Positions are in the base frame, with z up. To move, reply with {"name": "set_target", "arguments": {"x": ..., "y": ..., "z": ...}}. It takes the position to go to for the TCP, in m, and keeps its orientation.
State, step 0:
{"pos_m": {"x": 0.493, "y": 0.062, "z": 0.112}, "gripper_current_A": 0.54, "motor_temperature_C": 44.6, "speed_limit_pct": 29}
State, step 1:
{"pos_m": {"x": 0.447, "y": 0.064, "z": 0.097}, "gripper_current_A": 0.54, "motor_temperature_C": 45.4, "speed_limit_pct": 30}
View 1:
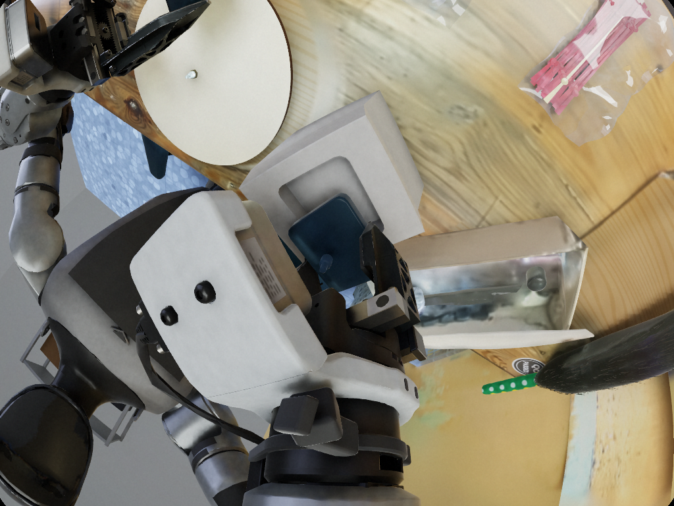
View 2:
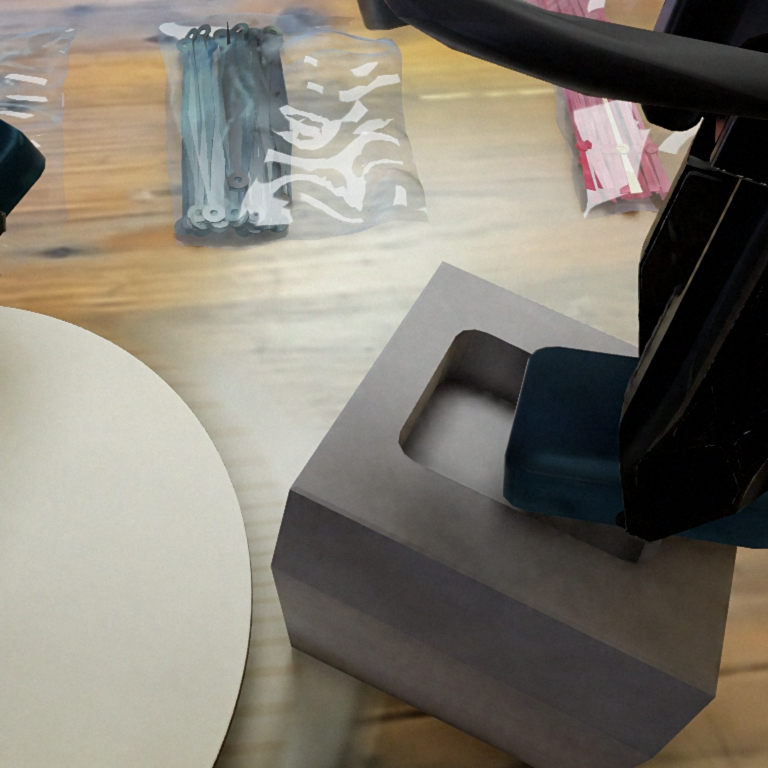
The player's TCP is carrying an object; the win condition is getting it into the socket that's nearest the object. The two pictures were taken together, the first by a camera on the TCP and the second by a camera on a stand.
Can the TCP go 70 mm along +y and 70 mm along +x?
{"name": "set_target", "arguments": {"x": 0.517, "y": 0.134, "z": 0.097}}

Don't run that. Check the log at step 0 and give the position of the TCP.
{"x": 0.493, "y": 0.062, "z": 0.112}

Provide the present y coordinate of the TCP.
0.064
